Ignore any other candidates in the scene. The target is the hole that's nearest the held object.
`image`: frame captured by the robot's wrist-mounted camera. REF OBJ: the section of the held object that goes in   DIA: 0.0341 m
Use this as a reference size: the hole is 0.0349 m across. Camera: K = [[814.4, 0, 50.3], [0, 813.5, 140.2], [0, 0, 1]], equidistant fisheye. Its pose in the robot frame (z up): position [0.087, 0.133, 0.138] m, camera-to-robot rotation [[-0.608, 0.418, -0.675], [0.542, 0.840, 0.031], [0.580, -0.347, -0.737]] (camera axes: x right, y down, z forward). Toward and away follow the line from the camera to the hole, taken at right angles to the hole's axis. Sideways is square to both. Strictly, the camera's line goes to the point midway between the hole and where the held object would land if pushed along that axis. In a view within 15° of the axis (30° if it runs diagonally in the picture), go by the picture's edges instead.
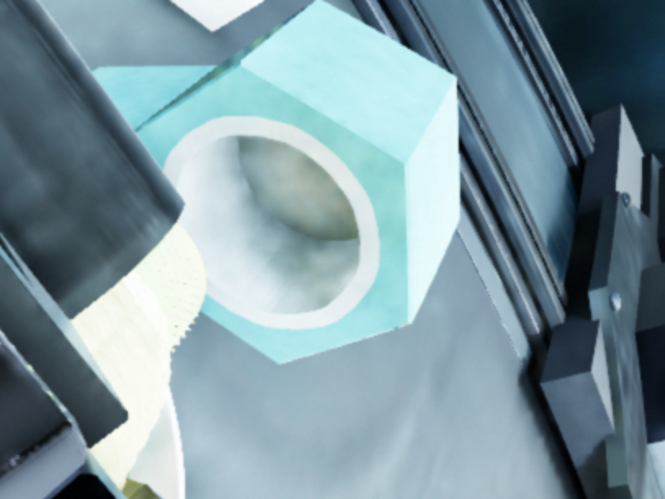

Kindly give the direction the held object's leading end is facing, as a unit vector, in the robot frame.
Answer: [-1.00, -0.04, -0.07]
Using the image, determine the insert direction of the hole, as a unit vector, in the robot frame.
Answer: [-1.00, 0.00, 0.00]
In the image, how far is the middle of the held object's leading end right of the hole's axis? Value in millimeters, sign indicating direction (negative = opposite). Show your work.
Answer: Leading end at (133, 263), hole at (263, 229)
Gap along the axis ≈ 21.7 mm
Pushed straight in, it lands at (201, 196)
Its miss has a component of 67.4 px left
Scale that way ≈ 5.86 px/mm
Offset = 67.4 / 5.86 = 11.5 mm
Final answer: -11.5
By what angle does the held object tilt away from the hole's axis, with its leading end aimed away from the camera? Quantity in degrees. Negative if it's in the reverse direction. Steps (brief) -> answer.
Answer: If it were straight, the held object would be seen about 48° from end-on
It's seen about 45° from end-on
Its tail end leans 48 - 45 = 3° closer to the camera, so its leading end points farther from the camera
Final answer: 3
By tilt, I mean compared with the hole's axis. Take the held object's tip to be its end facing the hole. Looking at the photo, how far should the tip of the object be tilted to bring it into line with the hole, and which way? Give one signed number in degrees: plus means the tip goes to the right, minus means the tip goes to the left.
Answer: 4°
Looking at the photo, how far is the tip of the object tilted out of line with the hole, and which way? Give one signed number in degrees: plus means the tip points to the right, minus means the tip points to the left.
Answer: -4°
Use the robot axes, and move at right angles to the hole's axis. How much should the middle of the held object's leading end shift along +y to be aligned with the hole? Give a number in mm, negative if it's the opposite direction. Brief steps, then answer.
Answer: Move right ≈ 11.5 mm, along [0.00, 0.94, 0.34]
Move farther from the camera ≈ -4.1 mm, along [0.00, 0.34, -0.94]
y: 11.5 × 0.94 + -4.1 × 0.34 = 9.4 mm
Final answer: 9.4
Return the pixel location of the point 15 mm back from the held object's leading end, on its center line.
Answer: (83, 319)
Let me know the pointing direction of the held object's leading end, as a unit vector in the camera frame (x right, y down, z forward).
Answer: [0.54, -0.42, 0.73]
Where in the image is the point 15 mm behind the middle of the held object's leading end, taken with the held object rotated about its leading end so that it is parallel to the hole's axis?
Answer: (75, 317)
